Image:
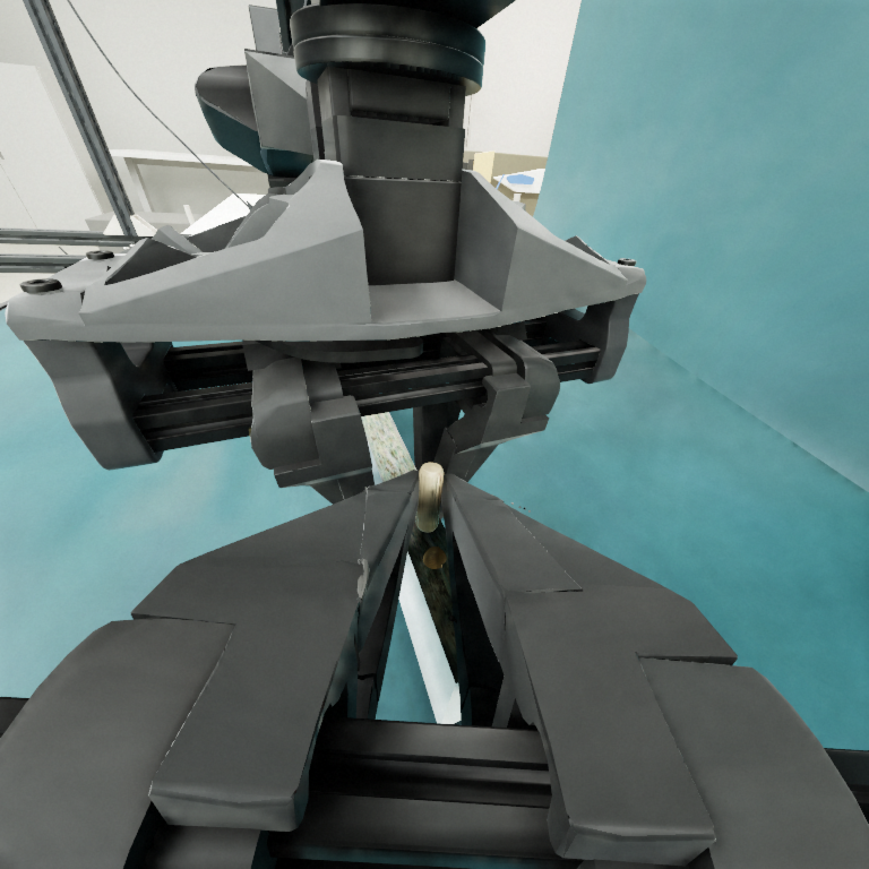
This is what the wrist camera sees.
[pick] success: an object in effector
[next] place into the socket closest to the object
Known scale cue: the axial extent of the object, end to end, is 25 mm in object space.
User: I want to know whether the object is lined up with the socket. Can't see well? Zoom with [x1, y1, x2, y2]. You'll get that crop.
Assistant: [360, 450, 520, 610]
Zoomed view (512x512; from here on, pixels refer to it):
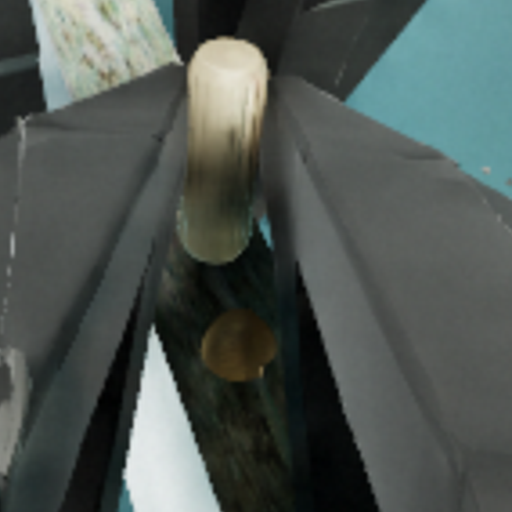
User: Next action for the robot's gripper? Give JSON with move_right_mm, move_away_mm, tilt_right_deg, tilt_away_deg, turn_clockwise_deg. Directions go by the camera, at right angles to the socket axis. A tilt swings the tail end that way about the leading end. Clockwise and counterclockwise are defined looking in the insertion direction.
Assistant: {"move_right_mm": 3.8, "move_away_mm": -9.5, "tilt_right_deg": 0, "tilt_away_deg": -13, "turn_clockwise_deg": 0}
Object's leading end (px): (213, 245)
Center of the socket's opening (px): (238, 343)
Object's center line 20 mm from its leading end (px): (226, 91)
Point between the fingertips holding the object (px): (232, 82)
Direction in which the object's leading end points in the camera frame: [-0.08, 0.90, 0.44]
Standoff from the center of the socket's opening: 3 mm
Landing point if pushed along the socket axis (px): (211, 263)
